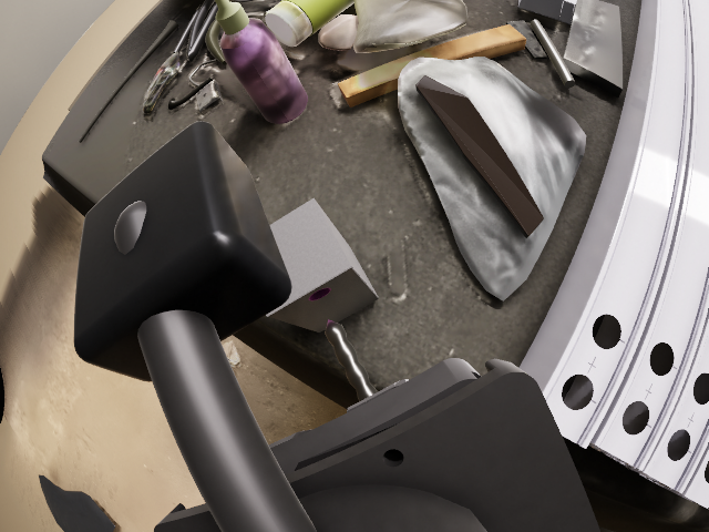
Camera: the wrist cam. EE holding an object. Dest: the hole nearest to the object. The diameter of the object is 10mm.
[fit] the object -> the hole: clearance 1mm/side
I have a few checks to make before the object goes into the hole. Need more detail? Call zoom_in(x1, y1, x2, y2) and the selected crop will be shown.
zoom_in(270, 250, 400, 380)
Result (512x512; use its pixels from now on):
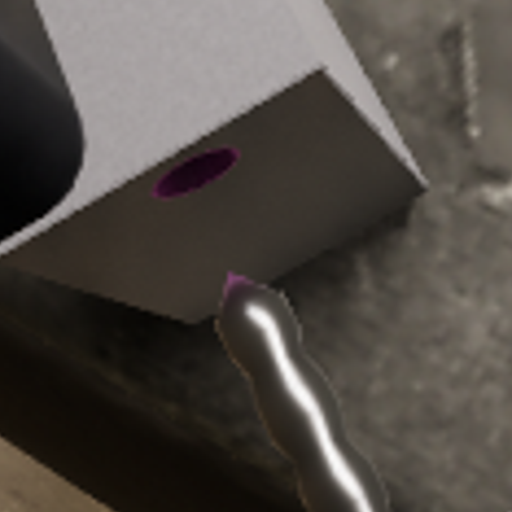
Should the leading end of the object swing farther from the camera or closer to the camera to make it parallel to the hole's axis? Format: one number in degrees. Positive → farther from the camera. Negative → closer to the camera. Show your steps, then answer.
If it were straight, the object would be seen about 75° from end-on
It's seen about 74° from end-on
Its rear end leans 75 - 74 = 1° closer to the camera, so its leading end points farther from the camera
So: -1
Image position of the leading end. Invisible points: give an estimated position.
x=229, y=271
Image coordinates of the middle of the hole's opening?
x=195, y=173
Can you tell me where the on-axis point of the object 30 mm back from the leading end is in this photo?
x=336, y=479
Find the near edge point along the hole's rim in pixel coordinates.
x=189, y=159
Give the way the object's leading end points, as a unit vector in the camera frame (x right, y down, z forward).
[-0.46, -0.81, 0.36]
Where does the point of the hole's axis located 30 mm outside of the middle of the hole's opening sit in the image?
x=298, y=375
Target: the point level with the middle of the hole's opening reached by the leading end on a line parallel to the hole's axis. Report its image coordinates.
x=183, y=179
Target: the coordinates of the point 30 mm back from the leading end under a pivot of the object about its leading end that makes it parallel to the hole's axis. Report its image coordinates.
x=336, y=479
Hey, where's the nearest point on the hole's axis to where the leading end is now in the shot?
x=242, y=265
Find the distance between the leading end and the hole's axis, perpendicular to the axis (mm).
1.9 mm
